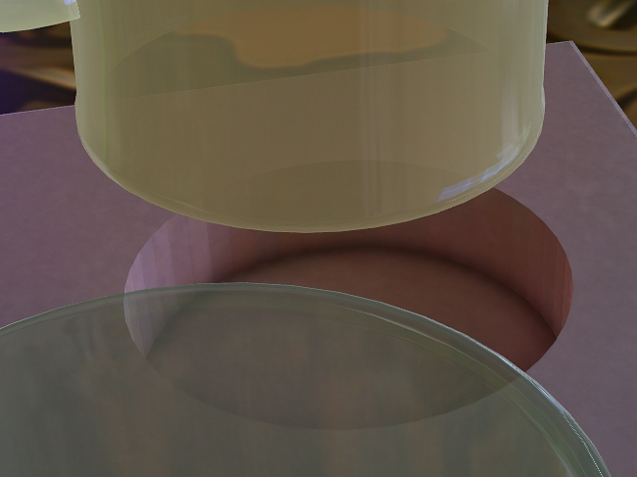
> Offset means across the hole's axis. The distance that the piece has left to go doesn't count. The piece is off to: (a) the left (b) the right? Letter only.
a
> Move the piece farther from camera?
No
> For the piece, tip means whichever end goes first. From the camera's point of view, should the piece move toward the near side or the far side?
Toward the near side.
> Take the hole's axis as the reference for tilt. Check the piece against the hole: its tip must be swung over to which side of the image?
Right
